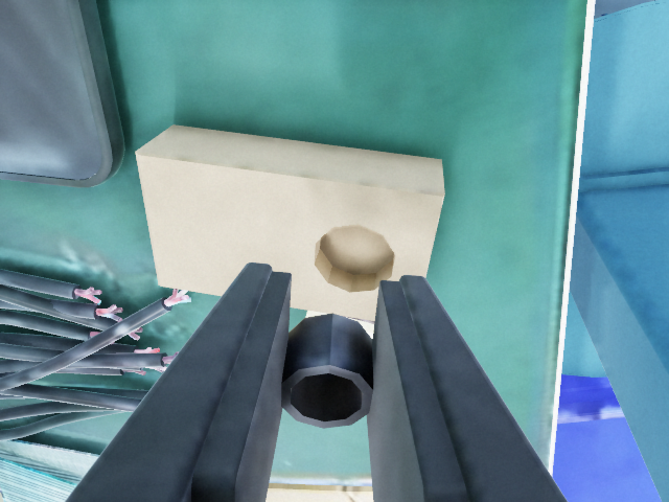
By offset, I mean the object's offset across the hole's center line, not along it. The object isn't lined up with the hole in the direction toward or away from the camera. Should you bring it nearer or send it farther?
Nearer
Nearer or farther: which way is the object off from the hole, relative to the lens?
Farther
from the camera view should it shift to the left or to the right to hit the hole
to the right
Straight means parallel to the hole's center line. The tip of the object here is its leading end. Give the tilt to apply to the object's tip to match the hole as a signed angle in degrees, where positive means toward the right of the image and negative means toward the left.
+7.3°
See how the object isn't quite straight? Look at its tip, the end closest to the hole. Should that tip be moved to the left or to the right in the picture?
Right
